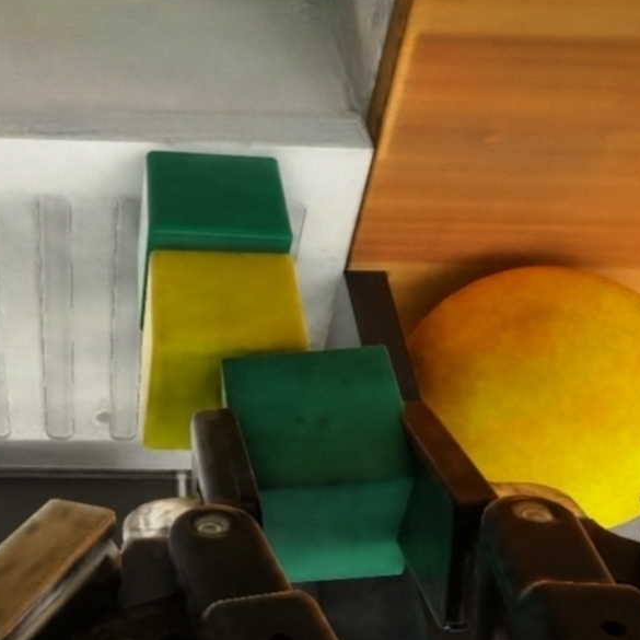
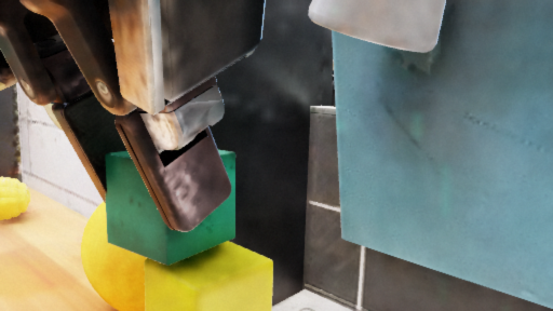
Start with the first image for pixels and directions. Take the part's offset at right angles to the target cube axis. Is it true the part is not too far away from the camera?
Yes
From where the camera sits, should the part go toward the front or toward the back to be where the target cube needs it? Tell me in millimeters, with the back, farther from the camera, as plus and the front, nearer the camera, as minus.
+0.9 mm
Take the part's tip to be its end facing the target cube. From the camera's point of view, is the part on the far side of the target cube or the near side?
The near side
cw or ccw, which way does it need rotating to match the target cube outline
cw
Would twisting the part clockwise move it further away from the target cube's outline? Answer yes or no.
No
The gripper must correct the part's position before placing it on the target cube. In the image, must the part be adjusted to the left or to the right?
To the left
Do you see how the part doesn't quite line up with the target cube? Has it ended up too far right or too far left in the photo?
It's ended up too far right.
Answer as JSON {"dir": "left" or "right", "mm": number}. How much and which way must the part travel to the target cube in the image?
{"dir": "left", "mm": 14.5}
